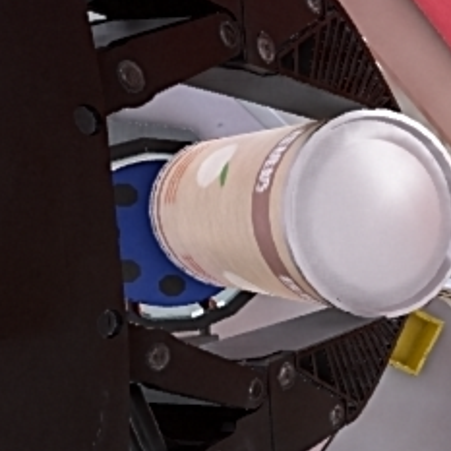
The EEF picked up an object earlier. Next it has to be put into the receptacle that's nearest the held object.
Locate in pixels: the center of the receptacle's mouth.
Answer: (170, 237)

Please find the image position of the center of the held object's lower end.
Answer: (237, 213)

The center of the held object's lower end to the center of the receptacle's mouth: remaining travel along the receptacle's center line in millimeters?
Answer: Can't tell exactly from nearly end-on: roughly 0 to 13 mm. A side view would help.

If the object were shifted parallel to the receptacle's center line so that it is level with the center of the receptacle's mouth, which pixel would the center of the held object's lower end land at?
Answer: (234, 213)

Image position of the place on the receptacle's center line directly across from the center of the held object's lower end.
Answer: (172, 238)

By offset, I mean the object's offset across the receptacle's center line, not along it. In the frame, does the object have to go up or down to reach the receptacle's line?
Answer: It has to go down in the frame.

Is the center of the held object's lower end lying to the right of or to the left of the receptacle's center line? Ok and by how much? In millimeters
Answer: right, 23.0 mm

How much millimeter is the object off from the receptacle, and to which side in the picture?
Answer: 23.0 mm to the right

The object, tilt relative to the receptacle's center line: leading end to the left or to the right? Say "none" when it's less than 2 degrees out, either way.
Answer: left
